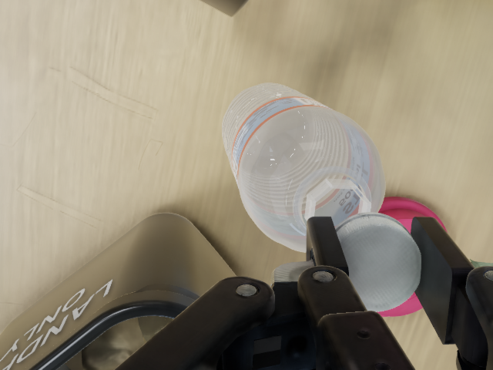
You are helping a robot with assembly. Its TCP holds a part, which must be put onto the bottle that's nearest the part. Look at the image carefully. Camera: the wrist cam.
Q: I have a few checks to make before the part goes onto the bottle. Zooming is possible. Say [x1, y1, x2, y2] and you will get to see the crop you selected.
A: [310, 150, 490, 330]
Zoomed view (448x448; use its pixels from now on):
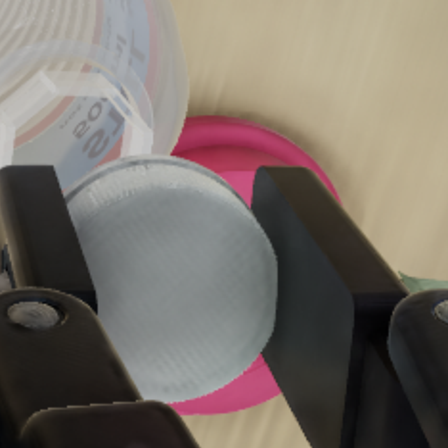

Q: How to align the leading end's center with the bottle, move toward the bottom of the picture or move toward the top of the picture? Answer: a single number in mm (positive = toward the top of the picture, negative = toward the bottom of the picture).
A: 5.1

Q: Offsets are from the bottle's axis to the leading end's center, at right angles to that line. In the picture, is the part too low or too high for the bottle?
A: It's too low in the picture.

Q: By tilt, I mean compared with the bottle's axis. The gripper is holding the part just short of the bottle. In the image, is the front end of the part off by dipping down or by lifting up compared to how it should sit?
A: down

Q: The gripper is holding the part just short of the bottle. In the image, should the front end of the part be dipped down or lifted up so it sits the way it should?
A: up

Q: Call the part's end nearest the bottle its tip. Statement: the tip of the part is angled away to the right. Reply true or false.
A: true

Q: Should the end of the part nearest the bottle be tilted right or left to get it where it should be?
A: left
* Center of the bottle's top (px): [76, 160]
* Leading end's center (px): [146, 263]
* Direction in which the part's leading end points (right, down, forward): [0.03, -0.19, 0.98]
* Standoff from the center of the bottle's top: 26.2 mm
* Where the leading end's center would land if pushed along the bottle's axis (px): [88, 192]
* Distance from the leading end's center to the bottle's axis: 5.5 mm
